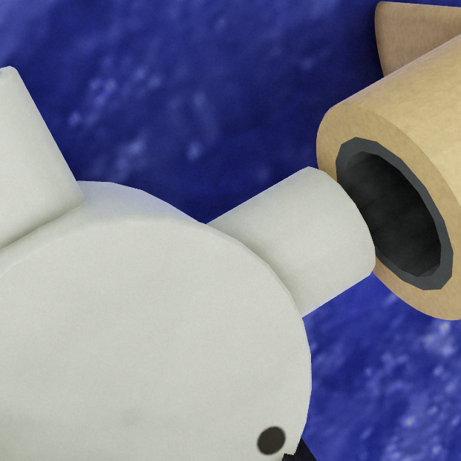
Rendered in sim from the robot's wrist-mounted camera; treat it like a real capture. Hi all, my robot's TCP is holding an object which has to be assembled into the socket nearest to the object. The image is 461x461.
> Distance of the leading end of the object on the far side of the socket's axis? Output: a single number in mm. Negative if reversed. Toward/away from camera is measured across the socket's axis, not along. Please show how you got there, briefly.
Leading end at (336, 220), socket at (390, 215)
Gap along the axis ≈ 3.1 mm
Pushed straight in, it lands at (349, 213)
Its miss has a component of 32.9 px away from the camera
Scale that way ≈ 2.33 px/mm
Offset = 32.9 / 2.33 = 14.1 mm
=> 14.1

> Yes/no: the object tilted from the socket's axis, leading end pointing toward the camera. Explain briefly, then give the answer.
If it were straight, the object would be seen about 67° from end-on
It's seen about 69° from end-on
Its back end leans 69 - 67 = 2° away from the camera, so its leading end points toward the camera
=> Yes

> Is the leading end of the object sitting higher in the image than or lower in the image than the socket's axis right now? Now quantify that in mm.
4.3 mm higher

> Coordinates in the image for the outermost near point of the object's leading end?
(358, 206)

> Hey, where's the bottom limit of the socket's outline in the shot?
(429, 276)

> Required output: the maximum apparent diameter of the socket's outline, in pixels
142

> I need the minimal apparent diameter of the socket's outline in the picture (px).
65

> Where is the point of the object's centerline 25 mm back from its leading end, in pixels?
(230, 284)

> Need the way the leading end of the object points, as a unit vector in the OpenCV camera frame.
[0.85, -0.50, 0.14]

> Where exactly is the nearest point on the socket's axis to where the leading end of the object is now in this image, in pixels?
(376, 223)
